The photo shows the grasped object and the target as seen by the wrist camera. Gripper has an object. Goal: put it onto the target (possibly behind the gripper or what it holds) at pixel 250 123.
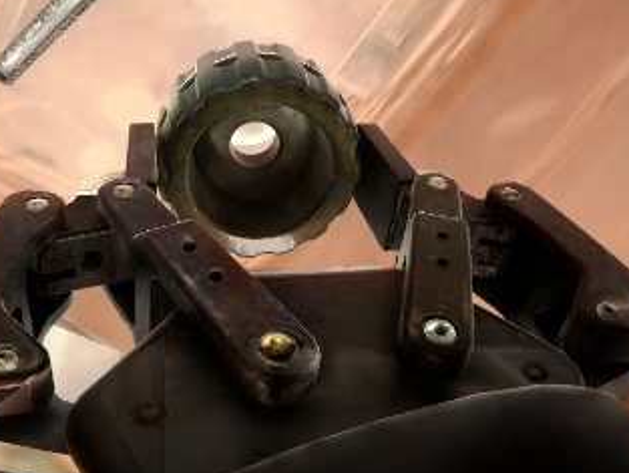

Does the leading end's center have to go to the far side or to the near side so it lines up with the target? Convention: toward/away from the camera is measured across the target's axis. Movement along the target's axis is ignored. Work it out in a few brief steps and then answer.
Leading end at (251, 132), target at (250, 123)
Gap along the axis ≈ 19.4 mm
Pushed straight on, it lands at (245, 100)
Its miss has a component of 23.1 px to the near side
Scale that way ≈ 2.38 px/mm
Offset = 23.1 / 2.38 = 9.7 mm
So: Far side
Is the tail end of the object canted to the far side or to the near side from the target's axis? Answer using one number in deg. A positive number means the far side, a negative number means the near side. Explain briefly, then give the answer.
Leading end at (251, 132)
20 mm back along its center line: (257, 159)
If it were straight, that would be at (258, 170)
The difference has a component of 10.2 px to the near side
At about 2.7 px/mm, that's 10.2 / 2.7 = 3.8 mm
Its tail end leans asin(3.8 / 20) = 11° that way, so its leading end points to the far side
So: -11
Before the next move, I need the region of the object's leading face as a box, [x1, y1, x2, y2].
[158, 39, 343, 212]
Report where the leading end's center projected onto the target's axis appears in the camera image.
(256, 155)
